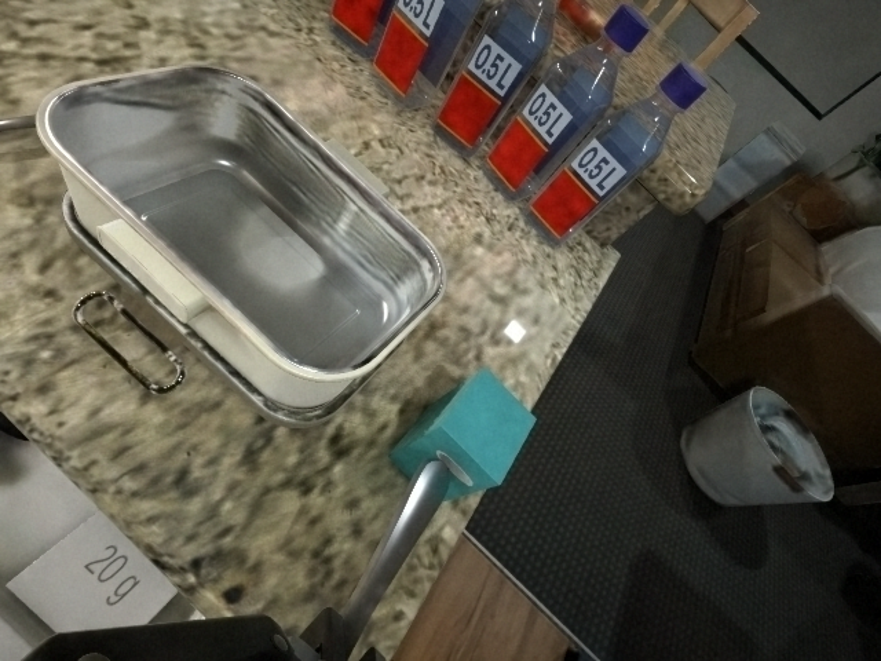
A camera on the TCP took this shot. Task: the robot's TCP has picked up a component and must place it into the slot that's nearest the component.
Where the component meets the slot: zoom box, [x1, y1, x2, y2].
[290, 390, 510, 610]
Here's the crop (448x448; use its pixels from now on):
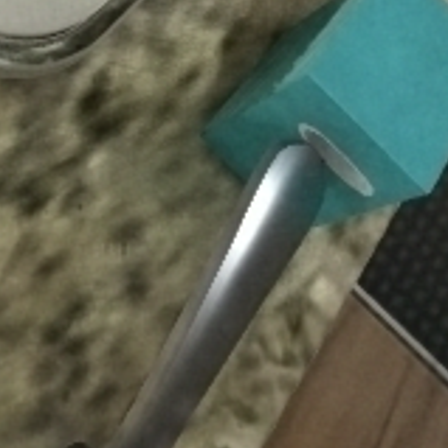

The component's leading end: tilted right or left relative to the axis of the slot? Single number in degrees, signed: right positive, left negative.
-4

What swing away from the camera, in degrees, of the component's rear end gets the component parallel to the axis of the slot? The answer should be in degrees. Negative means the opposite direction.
13

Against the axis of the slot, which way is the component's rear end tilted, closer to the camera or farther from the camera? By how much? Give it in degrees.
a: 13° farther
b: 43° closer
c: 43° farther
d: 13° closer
d

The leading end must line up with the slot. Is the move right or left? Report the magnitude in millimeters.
6.6 mm right

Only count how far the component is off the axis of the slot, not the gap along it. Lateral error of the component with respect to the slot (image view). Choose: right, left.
Left
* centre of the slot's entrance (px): (335, 159)
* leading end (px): (311, 147)
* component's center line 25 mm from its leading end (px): (268, 220)
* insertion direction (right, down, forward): [0.52, -0.54, 0.66]
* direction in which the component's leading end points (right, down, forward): [0.40, -0.41, 0.82]
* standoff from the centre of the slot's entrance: 1.2 mm
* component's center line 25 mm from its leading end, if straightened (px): (255, 227)
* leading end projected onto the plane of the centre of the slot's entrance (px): (313, 144)
